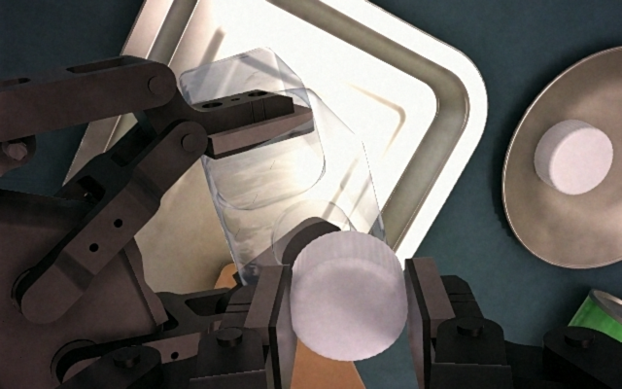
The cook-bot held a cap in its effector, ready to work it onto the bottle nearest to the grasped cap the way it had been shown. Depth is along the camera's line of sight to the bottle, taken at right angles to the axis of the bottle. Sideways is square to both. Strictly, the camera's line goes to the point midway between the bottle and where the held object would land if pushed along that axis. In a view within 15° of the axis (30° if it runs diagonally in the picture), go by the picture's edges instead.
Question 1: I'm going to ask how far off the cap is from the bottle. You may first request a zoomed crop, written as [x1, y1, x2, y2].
[140, 99, 430, 389]
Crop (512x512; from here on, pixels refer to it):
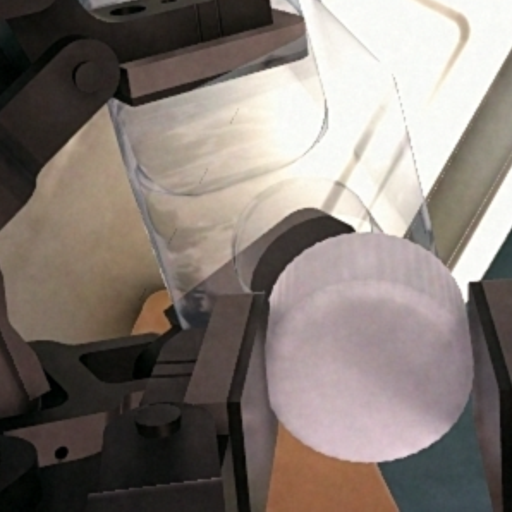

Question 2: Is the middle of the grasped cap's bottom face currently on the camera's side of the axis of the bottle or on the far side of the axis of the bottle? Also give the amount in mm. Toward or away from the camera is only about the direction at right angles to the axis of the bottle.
far side, 2 mm

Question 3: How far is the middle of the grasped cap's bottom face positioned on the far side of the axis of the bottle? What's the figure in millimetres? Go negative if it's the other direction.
2

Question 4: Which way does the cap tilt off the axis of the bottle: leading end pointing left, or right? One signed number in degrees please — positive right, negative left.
14.0

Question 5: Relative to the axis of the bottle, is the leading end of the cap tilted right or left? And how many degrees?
right, 14.0°

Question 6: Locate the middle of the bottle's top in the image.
[302, 242]

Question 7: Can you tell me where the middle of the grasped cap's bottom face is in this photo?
[366, 320]

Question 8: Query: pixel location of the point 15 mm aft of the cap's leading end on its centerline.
[367, 376]

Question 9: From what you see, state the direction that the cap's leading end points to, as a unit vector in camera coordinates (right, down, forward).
[0.04, -0.39, 0.92]

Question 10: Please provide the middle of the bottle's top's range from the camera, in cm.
20.5 cm

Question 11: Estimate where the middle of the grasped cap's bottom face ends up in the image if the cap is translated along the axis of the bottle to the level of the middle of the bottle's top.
[320, 241]
